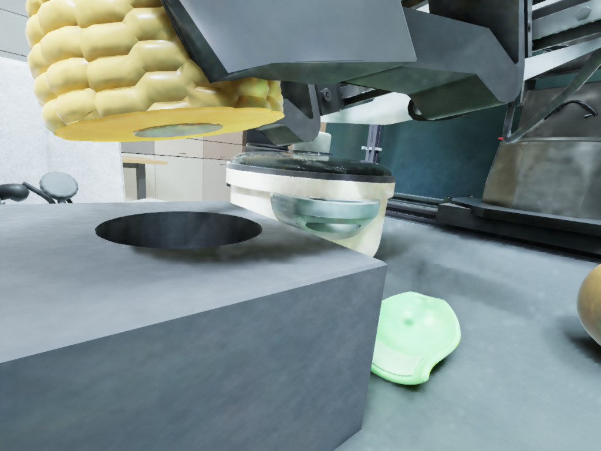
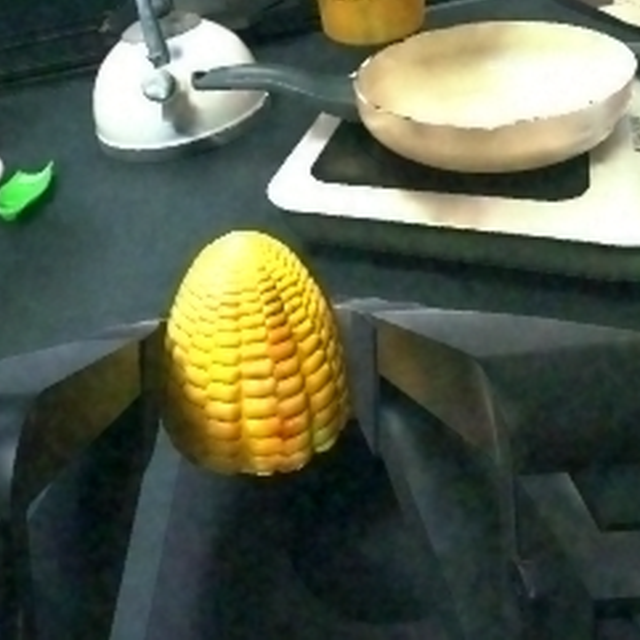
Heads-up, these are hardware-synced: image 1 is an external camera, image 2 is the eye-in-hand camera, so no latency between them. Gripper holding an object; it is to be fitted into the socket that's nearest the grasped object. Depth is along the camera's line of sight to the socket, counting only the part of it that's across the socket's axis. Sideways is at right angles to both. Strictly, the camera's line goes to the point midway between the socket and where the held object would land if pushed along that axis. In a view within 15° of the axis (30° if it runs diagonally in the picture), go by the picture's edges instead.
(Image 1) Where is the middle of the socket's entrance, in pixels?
(186, 225)
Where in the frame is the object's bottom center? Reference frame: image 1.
(182, 131)
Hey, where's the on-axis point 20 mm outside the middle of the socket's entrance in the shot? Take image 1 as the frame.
(186, 152)
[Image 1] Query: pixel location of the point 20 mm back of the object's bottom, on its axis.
(156, 10)
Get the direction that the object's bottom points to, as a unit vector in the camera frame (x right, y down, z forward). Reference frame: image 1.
[0.12, 0.96, 0.24]
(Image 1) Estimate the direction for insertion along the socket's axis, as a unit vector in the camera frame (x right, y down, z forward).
[-0.08, 0.97, 0.22]
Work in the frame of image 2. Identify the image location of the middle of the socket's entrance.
(377, 504)
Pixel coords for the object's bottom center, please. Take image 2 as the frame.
(255, 402)
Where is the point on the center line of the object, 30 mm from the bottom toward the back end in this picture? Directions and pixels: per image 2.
(244, 274)
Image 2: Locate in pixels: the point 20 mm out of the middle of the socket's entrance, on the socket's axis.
(365, 440)
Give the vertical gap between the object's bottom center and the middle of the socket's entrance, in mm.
23.9 mm
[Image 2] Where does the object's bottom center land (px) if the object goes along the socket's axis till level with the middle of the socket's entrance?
(276, 476)
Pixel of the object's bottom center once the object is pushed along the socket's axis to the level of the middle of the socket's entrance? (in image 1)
(183, 251)
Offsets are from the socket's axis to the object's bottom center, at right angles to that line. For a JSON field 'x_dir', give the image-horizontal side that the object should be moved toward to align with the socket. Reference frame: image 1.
right
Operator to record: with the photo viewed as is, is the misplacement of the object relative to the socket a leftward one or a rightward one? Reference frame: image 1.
Leftward
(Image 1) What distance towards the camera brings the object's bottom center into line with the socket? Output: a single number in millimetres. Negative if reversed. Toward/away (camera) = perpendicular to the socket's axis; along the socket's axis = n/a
-23.0
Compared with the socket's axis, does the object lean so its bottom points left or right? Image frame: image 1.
right
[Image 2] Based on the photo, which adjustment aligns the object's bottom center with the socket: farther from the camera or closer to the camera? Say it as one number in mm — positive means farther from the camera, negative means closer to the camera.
-11.3
